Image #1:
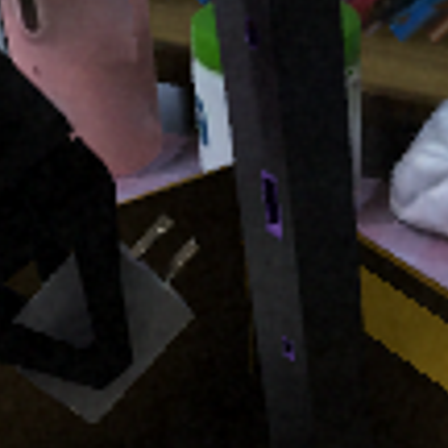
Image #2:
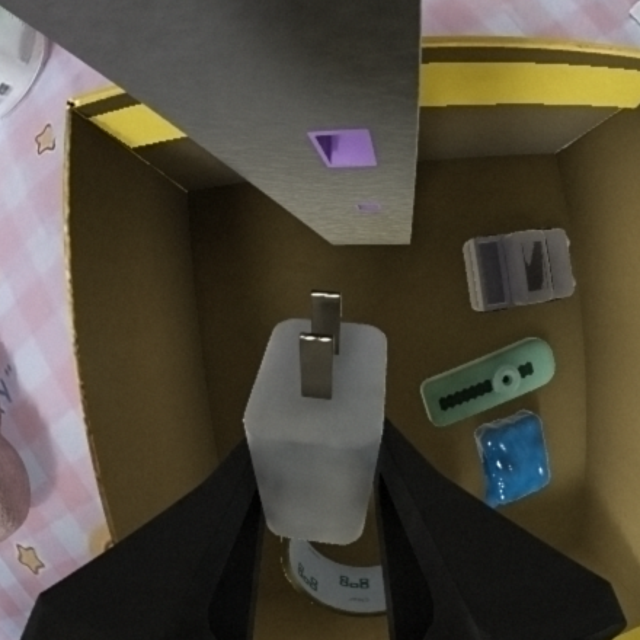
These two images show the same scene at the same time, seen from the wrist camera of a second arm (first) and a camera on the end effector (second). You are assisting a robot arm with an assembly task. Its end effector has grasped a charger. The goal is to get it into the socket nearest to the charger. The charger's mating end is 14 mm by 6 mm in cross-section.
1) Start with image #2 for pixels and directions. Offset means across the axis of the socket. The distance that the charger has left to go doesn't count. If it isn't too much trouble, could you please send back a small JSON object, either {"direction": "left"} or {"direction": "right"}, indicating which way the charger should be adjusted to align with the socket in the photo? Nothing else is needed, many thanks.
{"direction": "right"}
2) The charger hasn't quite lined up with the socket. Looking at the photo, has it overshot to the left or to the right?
It has overshot to the left.
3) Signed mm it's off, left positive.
4 mm
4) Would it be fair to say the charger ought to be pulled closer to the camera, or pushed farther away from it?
pulled
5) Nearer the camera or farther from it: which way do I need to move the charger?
Nearer the camera.
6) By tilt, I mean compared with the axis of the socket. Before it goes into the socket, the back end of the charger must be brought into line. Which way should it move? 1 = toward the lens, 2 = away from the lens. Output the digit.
1
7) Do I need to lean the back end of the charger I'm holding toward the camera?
Yes.
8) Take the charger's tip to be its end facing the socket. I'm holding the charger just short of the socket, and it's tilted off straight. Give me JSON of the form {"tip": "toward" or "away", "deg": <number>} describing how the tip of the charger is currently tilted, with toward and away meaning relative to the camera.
{"tip": "toward", "deg": 37}
